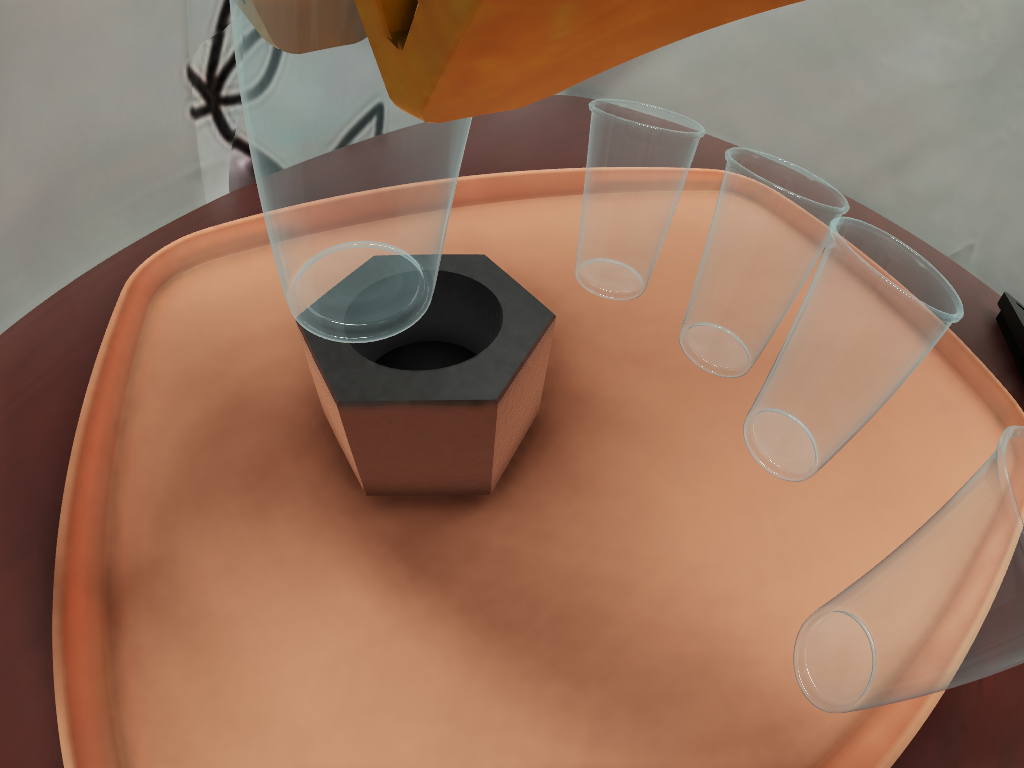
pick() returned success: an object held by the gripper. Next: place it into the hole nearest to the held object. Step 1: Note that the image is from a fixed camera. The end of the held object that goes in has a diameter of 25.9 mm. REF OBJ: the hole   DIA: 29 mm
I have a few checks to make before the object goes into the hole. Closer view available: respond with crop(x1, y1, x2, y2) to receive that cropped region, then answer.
crop(40, 0, 640, 600)
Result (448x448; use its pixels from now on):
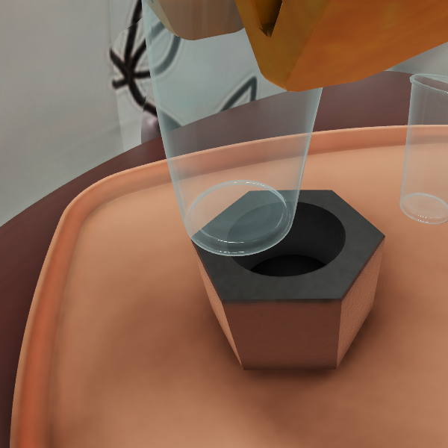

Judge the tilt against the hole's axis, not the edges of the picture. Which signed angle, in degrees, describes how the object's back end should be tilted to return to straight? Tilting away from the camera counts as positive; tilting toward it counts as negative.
+8°

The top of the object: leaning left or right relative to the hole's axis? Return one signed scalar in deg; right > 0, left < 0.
5

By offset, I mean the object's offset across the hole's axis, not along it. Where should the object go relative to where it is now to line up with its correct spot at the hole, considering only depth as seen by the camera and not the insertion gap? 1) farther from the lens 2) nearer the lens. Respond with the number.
1

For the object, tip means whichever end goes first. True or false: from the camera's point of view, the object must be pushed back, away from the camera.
True

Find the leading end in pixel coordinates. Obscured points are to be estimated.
(238, 214)

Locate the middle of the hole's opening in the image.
(285, 234)

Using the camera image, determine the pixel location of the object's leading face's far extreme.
(238, 181)

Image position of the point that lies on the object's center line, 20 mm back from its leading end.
(237, 130)

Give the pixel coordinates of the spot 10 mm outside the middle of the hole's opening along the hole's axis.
(284, 199)

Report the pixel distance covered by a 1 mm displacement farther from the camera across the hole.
2.5

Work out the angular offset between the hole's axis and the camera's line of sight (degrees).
52

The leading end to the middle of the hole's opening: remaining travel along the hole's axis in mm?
10.5 mm

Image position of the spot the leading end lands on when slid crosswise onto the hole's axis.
(283, 197)

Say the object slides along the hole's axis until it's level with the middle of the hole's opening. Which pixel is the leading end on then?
(244, 252)
